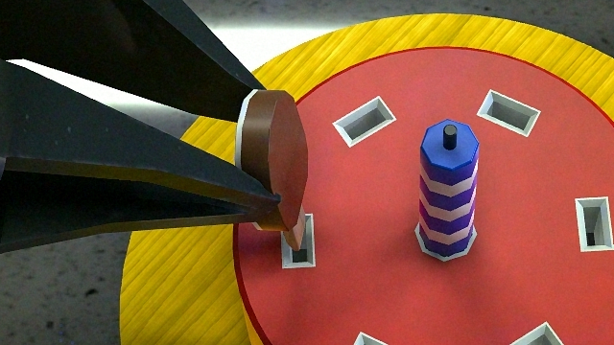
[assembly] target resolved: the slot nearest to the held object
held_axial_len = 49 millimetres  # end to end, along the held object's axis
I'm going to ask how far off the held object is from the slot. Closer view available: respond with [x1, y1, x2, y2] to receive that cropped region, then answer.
[220, 140, 370, 290]
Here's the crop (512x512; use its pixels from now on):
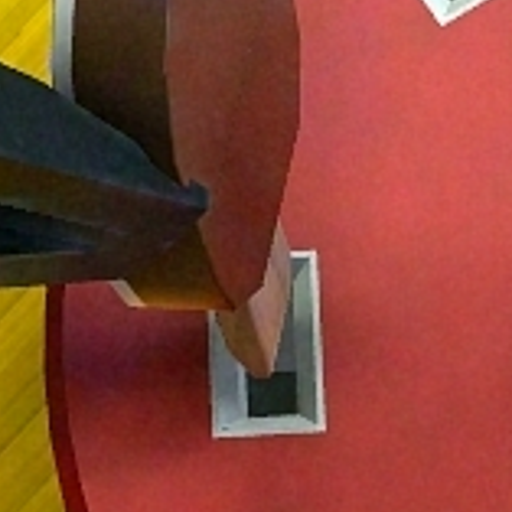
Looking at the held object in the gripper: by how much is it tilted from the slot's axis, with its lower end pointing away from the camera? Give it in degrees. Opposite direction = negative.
-14
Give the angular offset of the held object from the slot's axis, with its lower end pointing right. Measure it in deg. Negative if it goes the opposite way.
7
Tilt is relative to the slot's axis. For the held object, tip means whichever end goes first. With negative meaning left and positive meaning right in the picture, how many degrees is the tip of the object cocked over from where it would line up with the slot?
7°
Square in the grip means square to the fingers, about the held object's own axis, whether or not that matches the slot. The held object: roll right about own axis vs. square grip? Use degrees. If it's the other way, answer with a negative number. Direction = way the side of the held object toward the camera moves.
-10
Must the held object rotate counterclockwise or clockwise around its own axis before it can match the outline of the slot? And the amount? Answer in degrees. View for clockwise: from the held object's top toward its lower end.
Counterclockwise, 12°
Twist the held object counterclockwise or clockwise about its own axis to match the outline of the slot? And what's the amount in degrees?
Counterclockwise, 12°
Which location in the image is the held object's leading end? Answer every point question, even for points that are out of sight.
(271, 335)
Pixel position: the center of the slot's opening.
(265, 343)
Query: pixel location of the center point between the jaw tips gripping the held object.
(171, 53)
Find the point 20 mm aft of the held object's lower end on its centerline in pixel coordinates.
(214, 171)
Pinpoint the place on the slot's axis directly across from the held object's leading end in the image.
(263, 329)
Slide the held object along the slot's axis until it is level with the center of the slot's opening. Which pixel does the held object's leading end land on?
(273, 350)
